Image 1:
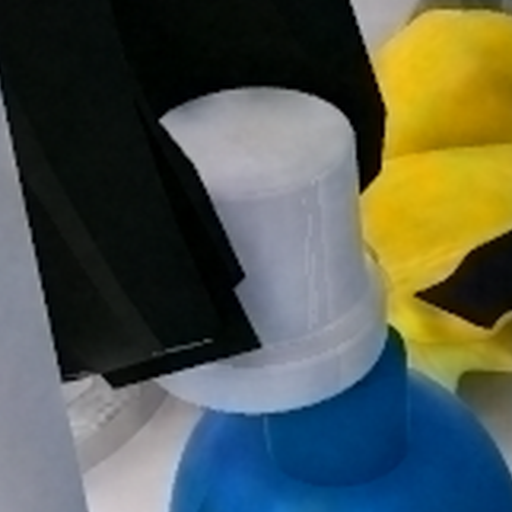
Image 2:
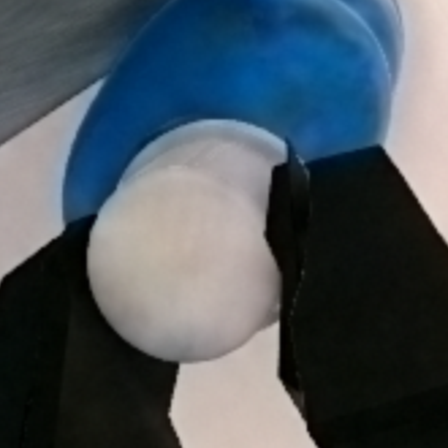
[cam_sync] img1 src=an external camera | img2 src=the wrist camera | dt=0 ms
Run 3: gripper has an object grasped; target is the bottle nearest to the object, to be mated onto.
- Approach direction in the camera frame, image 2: [0.22, -0.07, 0.97]
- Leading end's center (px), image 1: (261,335)
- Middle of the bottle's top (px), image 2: (178,188)
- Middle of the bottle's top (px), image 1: (330,348)

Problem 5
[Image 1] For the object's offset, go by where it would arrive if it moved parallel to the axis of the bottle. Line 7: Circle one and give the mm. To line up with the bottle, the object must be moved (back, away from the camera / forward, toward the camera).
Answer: Back, away from the camera, 1.2 mm

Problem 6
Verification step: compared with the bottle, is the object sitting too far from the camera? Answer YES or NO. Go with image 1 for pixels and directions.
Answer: NO
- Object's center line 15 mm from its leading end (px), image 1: (251,211)

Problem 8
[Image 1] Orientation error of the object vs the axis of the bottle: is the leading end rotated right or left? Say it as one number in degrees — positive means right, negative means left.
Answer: -2

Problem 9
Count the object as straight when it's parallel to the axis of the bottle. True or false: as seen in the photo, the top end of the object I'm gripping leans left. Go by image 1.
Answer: False
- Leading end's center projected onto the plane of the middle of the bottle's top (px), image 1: (264,362)

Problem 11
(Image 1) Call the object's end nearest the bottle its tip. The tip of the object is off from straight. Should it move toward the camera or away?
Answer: toward

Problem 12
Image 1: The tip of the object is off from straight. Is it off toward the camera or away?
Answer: away
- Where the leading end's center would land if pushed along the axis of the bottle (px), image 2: (226,216)
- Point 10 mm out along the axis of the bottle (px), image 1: (323,267)
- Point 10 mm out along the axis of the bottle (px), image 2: (158,206)
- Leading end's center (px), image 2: (221,222)

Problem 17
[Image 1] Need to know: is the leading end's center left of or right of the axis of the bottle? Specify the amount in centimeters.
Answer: 0.70 cm left

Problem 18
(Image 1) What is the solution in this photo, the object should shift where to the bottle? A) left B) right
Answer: B
